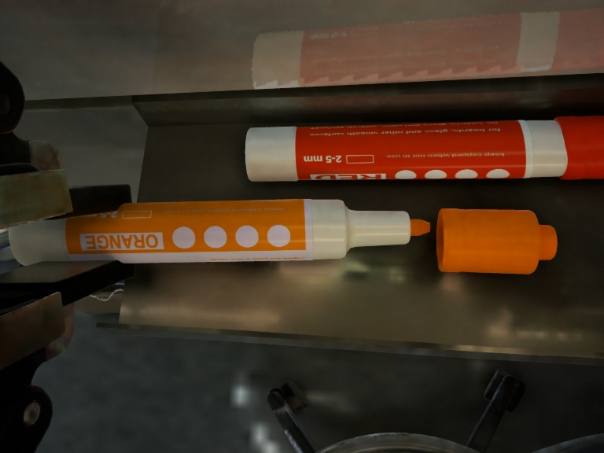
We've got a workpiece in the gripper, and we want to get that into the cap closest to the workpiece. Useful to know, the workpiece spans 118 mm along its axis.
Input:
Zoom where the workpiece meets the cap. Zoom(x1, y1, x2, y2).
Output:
zoom(310, 130, 490, 310)
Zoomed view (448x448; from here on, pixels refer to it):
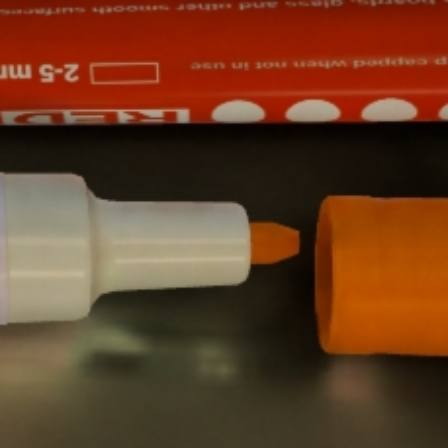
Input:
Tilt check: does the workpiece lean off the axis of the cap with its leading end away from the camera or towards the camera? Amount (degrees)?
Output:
8.9 degrees away
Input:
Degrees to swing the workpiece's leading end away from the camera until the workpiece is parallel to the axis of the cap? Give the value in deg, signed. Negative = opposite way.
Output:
-8.9
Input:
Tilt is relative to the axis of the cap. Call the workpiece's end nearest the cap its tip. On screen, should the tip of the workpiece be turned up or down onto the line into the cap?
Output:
down
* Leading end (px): (297, 242)
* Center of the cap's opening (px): (324, 274)
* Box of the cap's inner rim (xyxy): [316, 214, 332, 334]
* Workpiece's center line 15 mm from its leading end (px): (167, 246)
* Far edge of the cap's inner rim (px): (316, 273)
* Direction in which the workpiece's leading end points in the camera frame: [1.00, -0.03, 0.02]
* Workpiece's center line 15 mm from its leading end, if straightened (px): (165, 240)
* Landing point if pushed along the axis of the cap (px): (324, 242)
